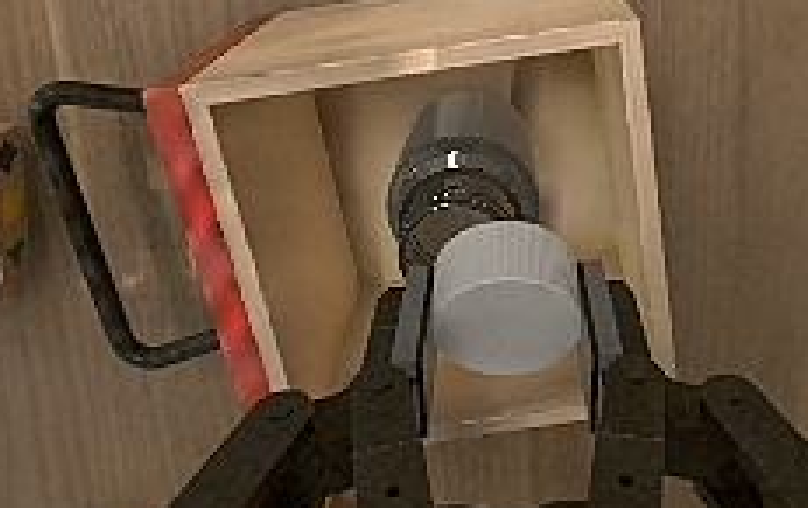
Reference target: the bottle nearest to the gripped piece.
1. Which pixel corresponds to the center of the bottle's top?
(458, 257)

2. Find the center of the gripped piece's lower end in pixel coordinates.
(506, 271)

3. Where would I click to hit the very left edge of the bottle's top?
(396, 255)

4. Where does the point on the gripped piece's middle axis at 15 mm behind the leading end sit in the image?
(507, 318)

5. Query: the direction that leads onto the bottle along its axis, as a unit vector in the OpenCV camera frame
[-0.04, -0.31, 0.95]

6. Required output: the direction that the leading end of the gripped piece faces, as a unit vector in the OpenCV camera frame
[-0.05, -0.60, 0.80]

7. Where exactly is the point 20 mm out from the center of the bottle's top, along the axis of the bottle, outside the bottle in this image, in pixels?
(454, 298)

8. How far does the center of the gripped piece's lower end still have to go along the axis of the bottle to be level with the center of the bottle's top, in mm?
7.3 mm

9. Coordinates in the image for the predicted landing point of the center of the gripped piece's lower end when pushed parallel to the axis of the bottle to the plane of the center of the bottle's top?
(506, 257)

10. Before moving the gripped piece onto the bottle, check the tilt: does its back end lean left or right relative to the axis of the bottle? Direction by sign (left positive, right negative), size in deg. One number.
-2

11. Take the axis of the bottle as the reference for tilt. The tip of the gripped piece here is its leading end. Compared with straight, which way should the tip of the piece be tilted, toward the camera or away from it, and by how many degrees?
Away from the camera, 19°
